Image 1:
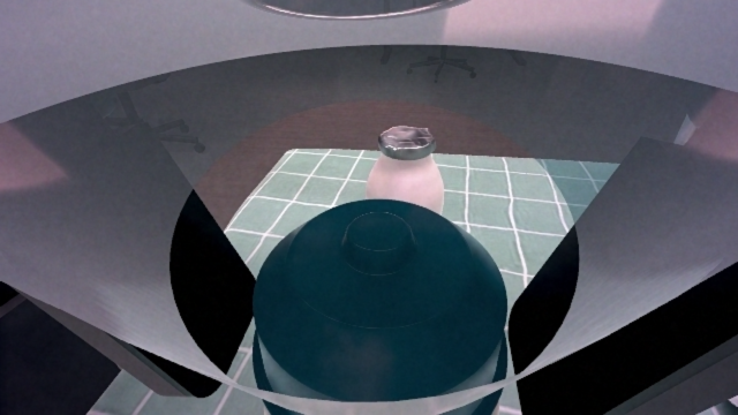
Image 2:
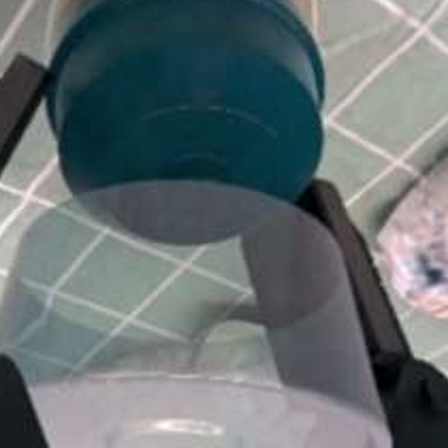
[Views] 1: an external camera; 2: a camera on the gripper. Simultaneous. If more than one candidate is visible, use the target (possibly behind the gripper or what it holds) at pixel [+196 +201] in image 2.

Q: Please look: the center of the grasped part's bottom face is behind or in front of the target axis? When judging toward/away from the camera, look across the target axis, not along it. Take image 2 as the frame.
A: behind

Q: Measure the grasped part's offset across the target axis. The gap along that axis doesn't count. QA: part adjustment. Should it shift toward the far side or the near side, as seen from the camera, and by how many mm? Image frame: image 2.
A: Near side, 5.4 mm

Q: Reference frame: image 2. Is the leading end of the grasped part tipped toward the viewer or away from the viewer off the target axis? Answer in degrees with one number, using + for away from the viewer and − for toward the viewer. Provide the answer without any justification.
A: -11

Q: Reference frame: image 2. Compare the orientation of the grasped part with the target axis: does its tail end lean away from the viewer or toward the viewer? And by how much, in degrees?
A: 11 degrees away
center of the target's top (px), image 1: (377, 229)
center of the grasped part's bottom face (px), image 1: (371, 202)
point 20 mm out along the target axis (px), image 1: (376, 103)
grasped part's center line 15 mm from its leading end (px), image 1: (366, 92)
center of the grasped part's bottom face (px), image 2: (179, 275)
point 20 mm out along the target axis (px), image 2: (207, 306)
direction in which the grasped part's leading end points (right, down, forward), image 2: [0.02, -0.82, 0.58]
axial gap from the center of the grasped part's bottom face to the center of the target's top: 9.7 mm
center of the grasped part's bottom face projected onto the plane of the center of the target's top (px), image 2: (176, 227)
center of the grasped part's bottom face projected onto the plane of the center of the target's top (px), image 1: (372, 258)

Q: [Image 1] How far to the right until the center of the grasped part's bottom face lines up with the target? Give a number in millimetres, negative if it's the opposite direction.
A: 0.8

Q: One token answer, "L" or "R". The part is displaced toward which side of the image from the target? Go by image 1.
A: L
